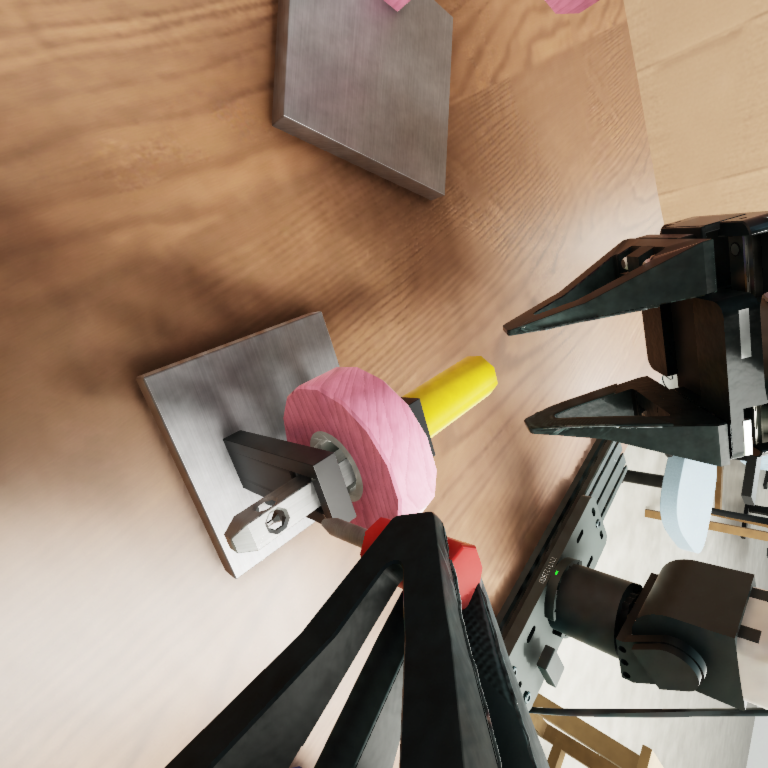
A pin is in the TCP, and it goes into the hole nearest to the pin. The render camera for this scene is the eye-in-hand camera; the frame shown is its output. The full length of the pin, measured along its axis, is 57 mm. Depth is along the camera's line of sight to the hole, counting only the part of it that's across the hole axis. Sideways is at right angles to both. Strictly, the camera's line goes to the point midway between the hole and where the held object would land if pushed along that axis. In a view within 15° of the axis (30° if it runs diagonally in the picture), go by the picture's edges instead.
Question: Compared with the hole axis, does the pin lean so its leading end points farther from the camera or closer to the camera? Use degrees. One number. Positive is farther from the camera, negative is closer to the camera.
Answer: -1

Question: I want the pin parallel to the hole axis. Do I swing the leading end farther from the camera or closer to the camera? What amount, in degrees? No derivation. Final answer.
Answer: Farther, 1 degree

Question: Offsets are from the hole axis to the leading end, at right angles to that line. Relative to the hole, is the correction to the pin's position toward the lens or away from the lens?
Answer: Toward the lens

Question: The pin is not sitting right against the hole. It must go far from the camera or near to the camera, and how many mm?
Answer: Near to the camera, by 4 mm.
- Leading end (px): (323, 522)
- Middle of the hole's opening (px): (277, 520)
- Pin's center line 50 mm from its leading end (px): (442, 569)
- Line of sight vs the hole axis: 33 degrees
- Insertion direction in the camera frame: [-0.66, -0.02, 0.75]
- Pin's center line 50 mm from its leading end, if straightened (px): (438, 574)
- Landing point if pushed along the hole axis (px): (294, 509)
